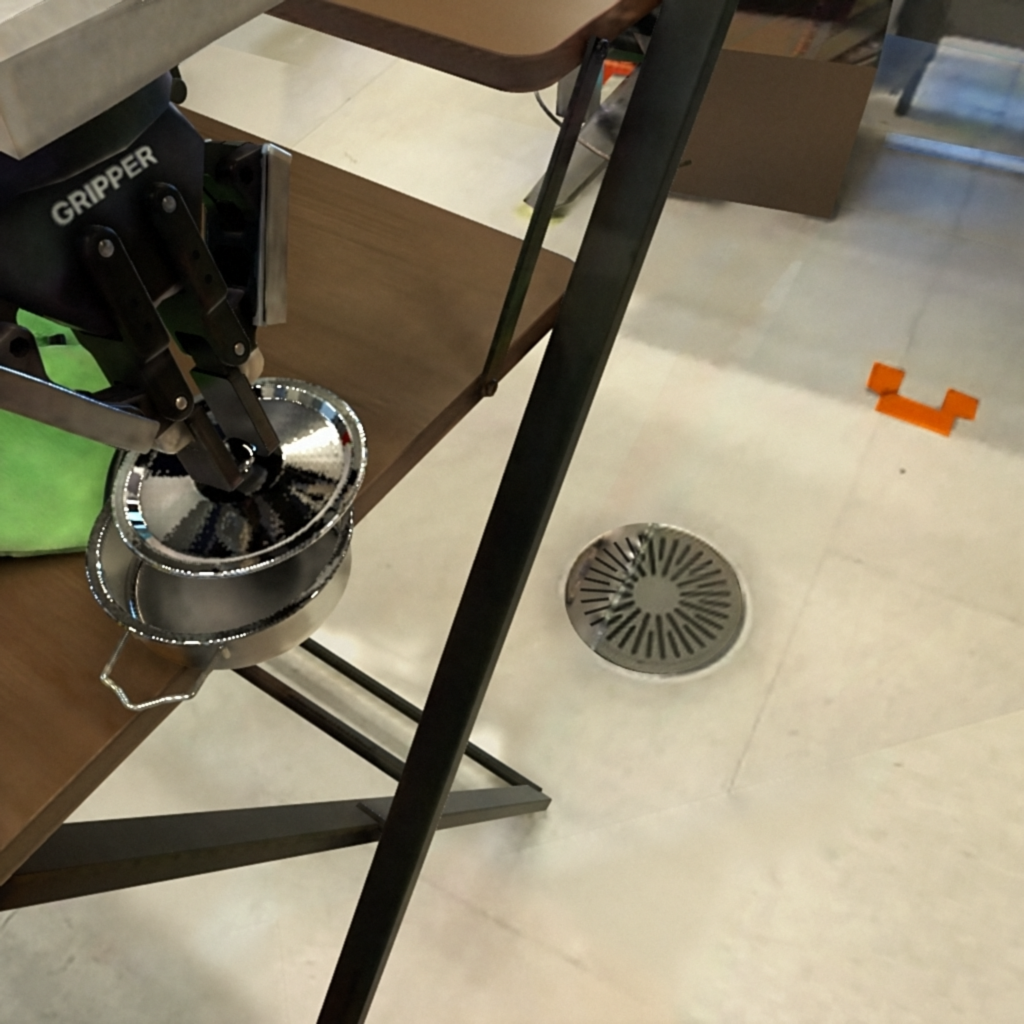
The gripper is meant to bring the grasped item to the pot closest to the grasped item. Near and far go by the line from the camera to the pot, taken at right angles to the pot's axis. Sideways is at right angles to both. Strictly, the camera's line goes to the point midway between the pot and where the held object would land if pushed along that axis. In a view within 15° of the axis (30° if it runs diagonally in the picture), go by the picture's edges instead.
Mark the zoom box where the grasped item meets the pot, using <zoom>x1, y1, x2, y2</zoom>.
<zoom>0, 190, 590, 780</zoom>
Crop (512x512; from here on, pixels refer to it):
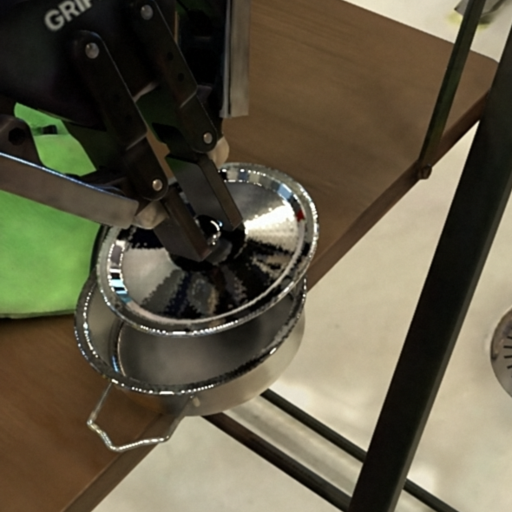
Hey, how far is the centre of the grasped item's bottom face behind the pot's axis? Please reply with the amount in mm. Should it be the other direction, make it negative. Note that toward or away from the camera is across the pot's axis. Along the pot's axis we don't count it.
17.7
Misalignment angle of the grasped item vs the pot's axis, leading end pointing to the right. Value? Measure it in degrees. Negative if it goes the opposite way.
4
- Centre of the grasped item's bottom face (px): [210, 246]
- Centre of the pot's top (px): [191, 293]
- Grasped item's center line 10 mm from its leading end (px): [202, 231]
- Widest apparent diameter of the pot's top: 240 px
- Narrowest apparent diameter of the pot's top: 175 px
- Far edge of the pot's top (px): [162, 218]
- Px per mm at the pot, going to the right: 2.4
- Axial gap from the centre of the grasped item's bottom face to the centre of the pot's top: 5.2 mm
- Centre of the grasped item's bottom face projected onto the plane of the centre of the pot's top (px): [213, 254]
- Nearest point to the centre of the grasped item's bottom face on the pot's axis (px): [188, 286]
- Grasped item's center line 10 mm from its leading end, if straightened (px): [204, 231]
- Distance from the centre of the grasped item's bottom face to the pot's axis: 23.0 mm
